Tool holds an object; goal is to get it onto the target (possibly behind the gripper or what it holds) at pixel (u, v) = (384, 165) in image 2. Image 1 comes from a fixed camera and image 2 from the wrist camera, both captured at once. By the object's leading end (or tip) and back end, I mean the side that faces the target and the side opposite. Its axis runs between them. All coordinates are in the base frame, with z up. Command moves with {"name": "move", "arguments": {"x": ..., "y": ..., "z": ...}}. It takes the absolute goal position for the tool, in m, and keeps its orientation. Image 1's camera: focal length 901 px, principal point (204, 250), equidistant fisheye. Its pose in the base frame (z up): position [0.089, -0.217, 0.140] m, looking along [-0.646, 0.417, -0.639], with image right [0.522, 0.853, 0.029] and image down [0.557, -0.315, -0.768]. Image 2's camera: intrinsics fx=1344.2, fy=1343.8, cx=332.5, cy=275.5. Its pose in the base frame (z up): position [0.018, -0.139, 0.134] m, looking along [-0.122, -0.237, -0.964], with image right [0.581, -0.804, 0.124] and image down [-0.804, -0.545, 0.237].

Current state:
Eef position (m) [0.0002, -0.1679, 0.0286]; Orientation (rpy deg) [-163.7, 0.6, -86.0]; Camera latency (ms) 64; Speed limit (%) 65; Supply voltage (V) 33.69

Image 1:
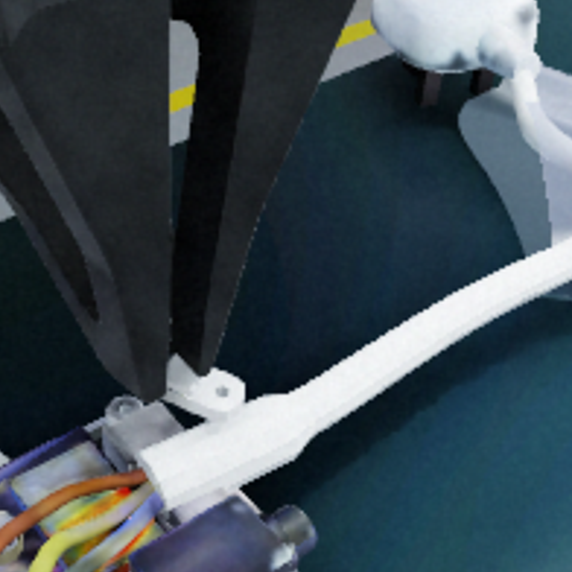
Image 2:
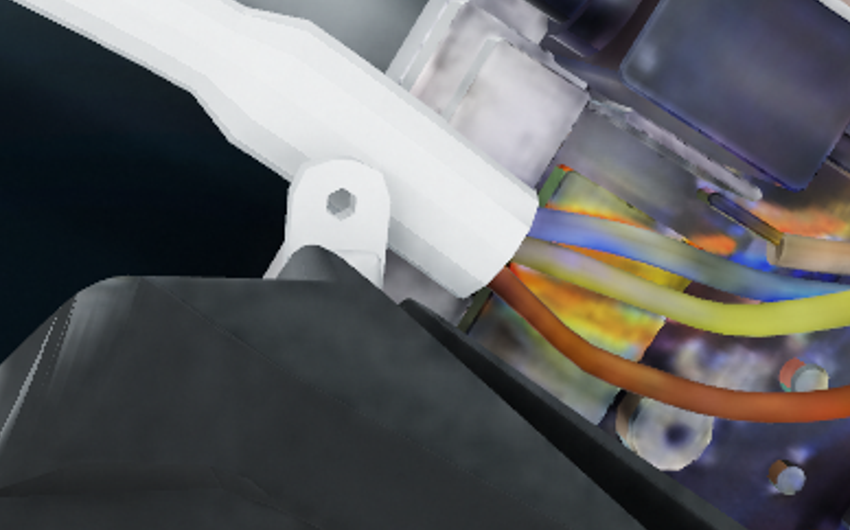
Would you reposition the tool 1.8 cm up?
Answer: {"name": "move", "arguments": {"x": 0.0002, "y": -0.1679, "z": 0.0466}}

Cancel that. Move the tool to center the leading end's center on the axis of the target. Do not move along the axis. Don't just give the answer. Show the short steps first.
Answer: Now at [0.0002, -0.1679, 0.0286]
Move by [0.0104, 0.0016, 0.0000]
x: 0.0002 + 0.0104 = 0.0106
y: -0.1679 + 0.0016 = -0.1663
z: 0.0286 + 0.0000 = 0.0286
=> {"name": "move", "arguments": {"x": 0.0106, "y": -0.1663, "z": 0.0286}}

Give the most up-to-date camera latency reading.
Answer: 64 ms
